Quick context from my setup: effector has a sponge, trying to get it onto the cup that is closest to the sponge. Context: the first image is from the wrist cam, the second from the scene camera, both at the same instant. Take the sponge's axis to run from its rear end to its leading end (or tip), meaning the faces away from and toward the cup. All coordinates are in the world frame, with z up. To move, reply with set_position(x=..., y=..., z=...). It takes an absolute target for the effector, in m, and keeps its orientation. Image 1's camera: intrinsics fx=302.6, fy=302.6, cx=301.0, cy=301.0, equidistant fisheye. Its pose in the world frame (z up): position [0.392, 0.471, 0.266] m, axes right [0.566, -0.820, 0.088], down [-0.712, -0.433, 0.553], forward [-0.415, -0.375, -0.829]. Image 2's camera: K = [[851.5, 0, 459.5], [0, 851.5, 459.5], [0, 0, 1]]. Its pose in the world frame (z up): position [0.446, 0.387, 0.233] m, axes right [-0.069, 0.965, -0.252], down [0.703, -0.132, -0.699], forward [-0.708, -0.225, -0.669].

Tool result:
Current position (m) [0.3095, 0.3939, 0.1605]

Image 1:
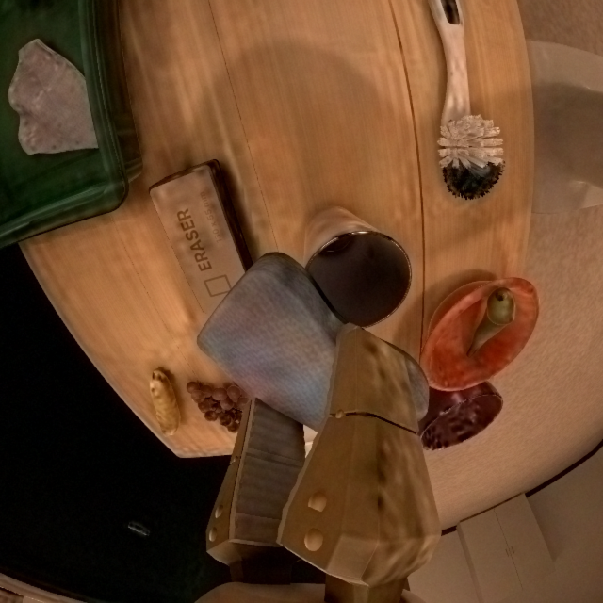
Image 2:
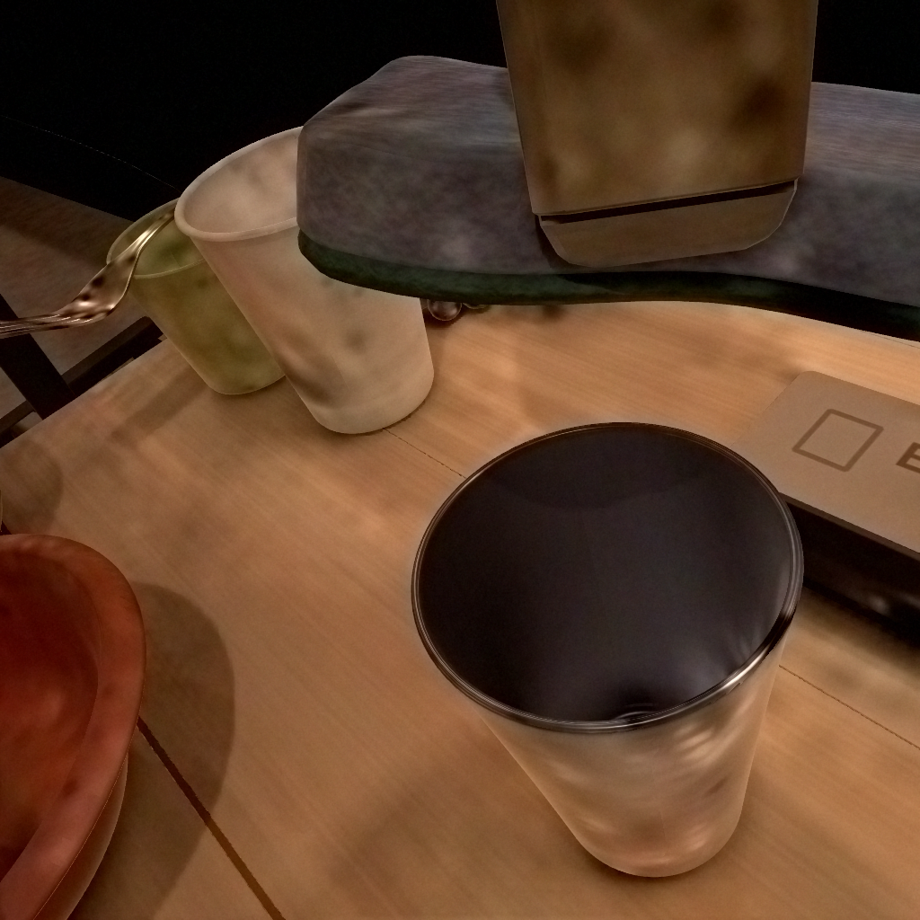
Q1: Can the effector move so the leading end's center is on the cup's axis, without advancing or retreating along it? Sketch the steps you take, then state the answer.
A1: Now at [0.3095, 0.3939, 0.1605]
Move by [0.0280, -0.0191, 0.0000]
x: 0.3095 + 0.0280 = 0.3375
y: 0.3939 - 0.0191 = 0.3748
z: 0.1605 + 0.0000 = 0.1605
=> set_position(x=0.3375, y=0.3748, z=0.1605)

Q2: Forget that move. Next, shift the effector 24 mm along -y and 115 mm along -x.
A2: set_position(x=0.1945, y=0.3699, z=0.1605)
